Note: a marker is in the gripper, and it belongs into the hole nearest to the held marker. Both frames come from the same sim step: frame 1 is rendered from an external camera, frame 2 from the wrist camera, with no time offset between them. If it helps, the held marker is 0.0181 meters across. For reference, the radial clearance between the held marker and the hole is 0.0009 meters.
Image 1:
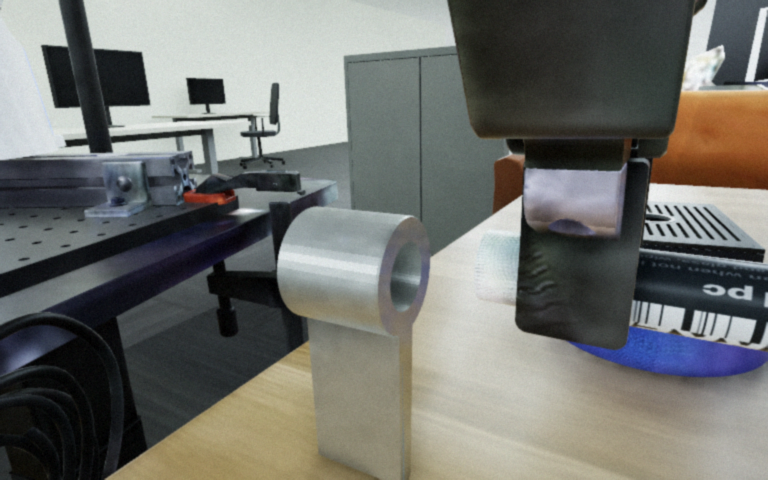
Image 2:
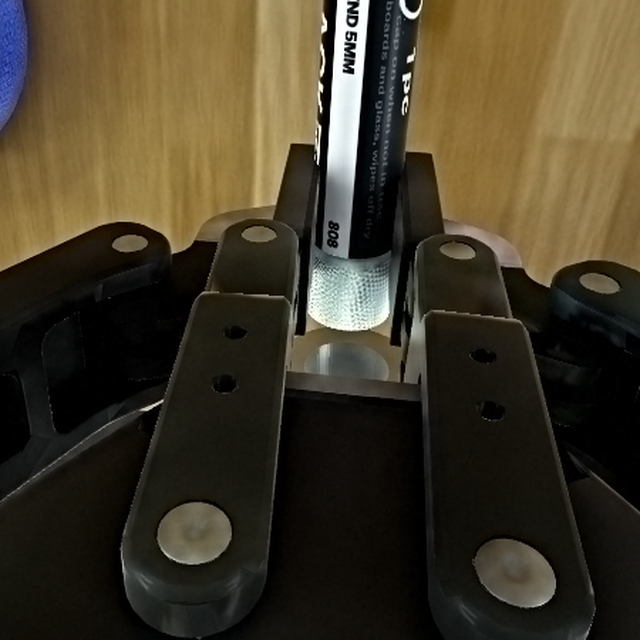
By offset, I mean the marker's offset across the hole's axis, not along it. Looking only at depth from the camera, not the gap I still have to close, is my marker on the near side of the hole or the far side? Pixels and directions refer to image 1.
It's on the near side.

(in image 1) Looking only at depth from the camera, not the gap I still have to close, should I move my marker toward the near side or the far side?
Toward the far side.

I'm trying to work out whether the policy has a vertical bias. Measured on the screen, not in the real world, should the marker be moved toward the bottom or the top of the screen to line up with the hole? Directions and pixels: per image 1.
Bottom

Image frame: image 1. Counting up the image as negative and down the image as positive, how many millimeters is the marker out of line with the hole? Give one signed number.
-6.3 mm
